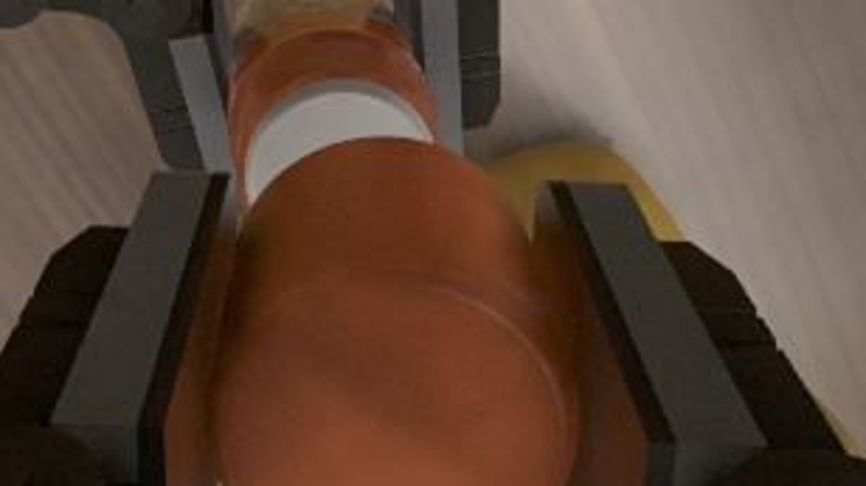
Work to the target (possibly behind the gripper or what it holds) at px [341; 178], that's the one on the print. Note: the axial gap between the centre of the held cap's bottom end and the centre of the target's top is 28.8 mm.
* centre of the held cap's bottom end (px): (382, 274)
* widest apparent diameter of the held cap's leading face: 299 px
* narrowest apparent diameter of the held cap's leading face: 267 px
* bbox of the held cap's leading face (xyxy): [234, 135, 532, 403]
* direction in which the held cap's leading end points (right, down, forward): [0.04, -0.29, 0.96]
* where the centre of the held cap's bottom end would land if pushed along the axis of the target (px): (357, 163)
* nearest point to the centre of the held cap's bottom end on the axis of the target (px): (361, 291)
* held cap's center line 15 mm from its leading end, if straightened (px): (400, 358)
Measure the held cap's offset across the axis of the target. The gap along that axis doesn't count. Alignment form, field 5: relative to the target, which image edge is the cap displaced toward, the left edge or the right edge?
Right edge
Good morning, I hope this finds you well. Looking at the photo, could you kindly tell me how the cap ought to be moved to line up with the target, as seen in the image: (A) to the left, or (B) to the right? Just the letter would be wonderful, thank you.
A
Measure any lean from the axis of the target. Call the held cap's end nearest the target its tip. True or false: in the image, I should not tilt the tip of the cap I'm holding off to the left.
False
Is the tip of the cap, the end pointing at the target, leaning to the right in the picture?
Yes
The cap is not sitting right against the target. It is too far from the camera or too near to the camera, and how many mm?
Too near to the camera, by 1.3 mm.
